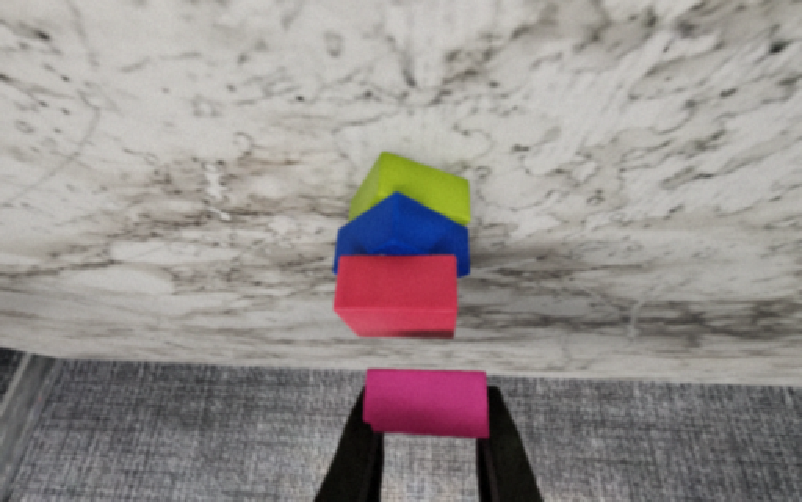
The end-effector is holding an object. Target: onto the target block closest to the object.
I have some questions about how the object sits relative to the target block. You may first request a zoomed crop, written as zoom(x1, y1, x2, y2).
zoom(270, 142, 630, 502)
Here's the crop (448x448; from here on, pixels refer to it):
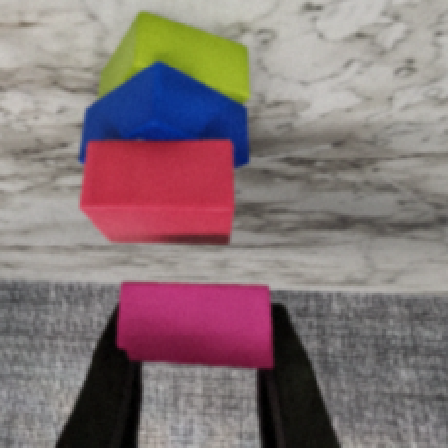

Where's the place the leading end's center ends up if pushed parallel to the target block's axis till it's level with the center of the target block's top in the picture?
[202, 240]

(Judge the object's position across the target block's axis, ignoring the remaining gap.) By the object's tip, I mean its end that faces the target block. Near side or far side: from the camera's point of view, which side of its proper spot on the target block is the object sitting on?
Far side

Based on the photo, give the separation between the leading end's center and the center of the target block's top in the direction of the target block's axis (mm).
10.7

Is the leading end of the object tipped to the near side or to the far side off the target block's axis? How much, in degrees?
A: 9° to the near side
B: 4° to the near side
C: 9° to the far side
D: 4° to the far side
B

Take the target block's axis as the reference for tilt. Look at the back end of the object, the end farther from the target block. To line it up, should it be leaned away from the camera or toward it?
Toward it

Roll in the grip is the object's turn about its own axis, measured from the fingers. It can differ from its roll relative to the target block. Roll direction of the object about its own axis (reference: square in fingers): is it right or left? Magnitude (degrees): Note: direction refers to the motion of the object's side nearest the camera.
6° left

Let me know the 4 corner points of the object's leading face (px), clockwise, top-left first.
[119, 280], [269, 284], [268, 293], [153, 289]

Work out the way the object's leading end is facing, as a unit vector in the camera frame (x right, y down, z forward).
[0.04, -0.93, 0.37]

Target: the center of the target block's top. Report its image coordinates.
[162, 229]

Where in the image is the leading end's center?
[201, 287]

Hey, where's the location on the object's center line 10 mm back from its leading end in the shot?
[201, 335]

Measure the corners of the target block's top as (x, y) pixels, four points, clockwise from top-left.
[76, 209], [235, 211], [230, 245], [108, 243]

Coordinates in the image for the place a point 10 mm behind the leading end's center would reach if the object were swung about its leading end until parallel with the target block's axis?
[201, 335]

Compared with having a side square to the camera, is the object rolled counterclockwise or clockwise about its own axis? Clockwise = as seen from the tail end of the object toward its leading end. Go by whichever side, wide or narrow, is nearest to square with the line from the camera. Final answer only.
Counterclockwise

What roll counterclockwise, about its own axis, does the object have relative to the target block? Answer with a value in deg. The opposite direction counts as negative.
+6

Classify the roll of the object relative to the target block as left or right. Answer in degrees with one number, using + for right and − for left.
-6
